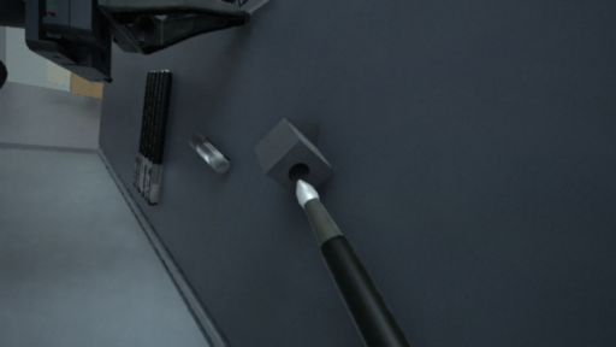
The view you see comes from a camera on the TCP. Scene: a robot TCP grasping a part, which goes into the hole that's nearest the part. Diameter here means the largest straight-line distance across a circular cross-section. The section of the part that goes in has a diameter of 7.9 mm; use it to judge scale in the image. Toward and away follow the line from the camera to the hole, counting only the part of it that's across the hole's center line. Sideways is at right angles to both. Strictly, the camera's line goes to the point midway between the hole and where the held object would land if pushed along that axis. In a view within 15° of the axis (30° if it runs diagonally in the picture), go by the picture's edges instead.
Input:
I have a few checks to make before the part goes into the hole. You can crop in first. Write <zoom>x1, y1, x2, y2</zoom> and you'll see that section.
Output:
<zoom>230, 140, 360, 270</zoom>
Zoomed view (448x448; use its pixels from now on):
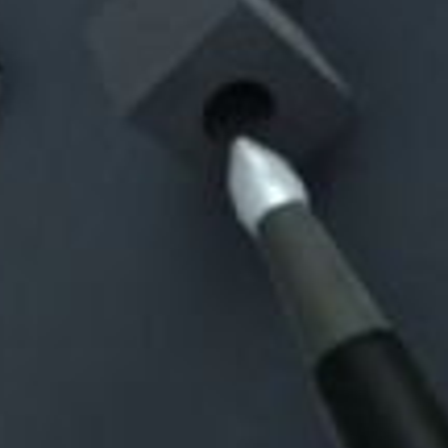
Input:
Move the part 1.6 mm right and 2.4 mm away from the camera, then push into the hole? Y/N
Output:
No. That move goes the wrong way. Swing the part's back end 10° toward the camera, pivoting on its leading end. Shift the part 1.6 mm right and 2.4 mm toward the camera. Then push it straight in.
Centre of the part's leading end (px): [239, 143]
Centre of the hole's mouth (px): [238, 113]
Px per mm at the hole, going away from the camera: 6.8
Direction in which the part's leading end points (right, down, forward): [-0.38, -0.64, 0.67]
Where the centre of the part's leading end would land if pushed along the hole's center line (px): [234, 134]
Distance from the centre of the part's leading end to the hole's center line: 2.9 mm
